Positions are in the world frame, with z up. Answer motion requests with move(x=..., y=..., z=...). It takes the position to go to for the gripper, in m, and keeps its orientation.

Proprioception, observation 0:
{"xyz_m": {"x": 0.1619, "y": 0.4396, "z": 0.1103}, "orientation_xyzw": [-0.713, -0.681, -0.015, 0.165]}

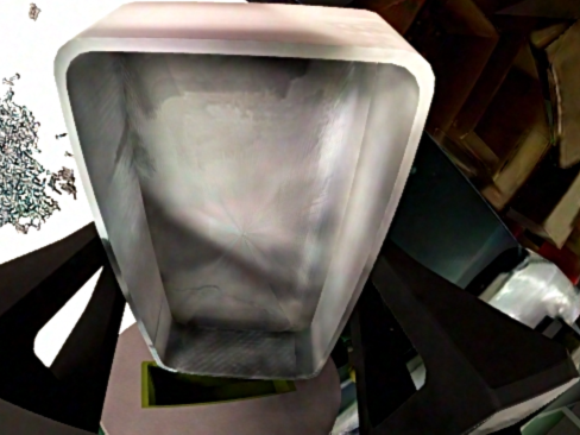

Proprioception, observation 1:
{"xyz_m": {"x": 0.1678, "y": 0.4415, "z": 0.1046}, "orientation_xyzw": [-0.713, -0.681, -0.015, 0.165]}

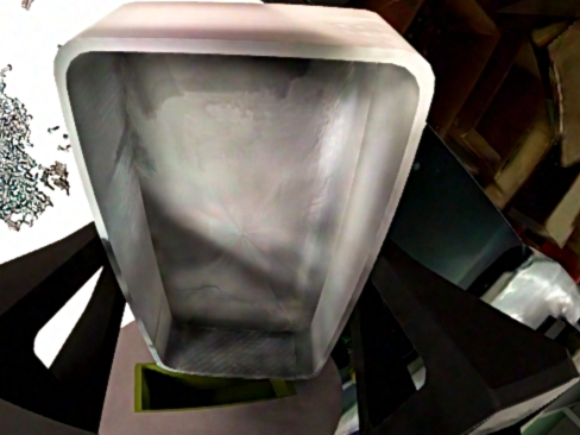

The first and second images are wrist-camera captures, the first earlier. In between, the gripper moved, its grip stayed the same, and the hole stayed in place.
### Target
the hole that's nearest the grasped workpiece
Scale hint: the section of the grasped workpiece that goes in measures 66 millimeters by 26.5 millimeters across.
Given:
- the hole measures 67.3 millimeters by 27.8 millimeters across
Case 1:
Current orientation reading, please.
[-0.713, -0.681, -0.015, 0.165]
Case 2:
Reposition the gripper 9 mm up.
move(x=0.1678, y=0.4415, z=0.1136)
